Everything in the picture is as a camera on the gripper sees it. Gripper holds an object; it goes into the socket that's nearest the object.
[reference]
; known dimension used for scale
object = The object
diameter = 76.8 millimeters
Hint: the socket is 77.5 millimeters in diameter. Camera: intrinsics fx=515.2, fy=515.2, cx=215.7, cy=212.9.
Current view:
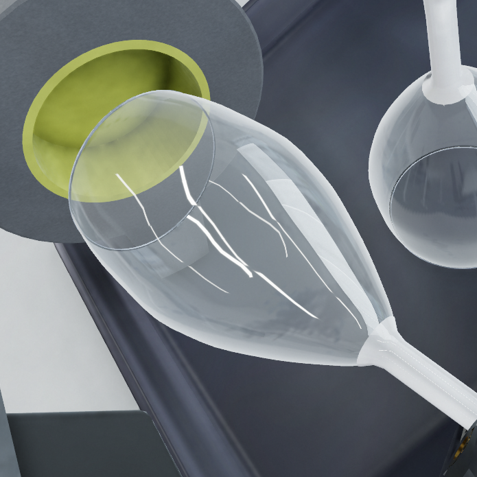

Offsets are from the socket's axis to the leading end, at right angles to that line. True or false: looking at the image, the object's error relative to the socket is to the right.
False
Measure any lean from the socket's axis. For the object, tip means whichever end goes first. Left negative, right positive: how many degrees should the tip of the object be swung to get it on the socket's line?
15.9°
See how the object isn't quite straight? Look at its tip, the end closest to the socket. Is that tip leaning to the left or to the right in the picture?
Left
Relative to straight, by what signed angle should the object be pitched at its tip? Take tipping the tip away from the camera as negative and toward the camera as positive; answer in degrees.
+5.4°
